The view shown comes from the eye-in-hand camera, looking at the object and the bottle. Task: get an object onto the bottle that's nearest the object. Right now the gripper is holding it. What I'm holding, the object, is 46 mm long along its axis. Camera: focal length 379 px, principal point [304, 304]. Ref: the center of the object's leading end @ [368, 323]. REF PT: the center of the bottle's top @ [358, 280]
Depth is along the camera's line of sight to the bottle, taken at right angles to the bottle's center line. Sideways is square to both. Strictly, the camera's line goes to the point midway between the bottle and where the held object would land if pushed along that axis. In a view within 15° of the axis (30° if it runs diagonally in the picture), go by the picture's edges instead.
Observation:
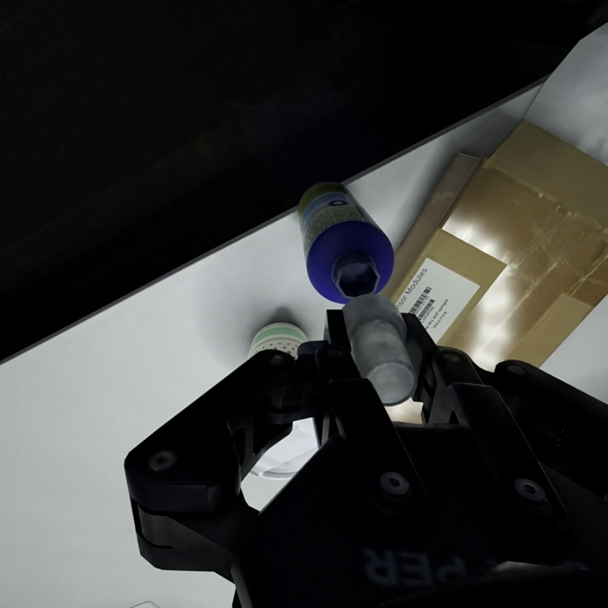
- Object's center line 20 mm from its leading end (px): [376, 346]
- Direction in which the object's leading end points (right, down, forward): [-0.01, -0.41, 0.91]
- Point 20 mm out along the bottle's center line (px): [366, 298]
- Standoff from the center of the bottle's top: 34 mm
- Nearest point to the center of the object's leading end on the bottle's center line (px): [372, 312]
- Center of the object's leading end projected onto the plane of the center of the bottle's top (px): [355, 290]
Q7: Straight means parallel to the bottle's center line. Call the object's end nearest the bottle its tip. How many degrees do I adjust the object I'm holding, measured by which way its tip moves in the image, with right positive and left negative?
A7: -2°
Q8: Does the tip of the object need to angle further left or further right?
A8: Further left
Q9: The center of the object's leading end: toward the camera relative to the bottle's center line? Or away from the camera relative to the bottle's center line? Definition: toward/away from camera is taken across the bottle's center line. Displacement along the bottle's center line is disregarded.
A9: Away
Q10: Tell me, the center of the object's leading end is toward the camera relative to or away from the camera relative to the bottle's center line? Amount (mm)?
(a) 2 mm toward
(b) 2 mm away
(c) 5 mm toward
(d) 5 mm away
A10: d
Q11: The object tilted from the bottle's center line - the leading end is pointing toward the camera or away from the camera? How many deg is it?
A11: Away, 4 degrees
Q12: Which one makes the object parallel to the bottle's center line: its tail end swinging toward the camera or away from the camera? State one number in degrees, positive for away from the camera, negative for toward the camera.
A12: +4
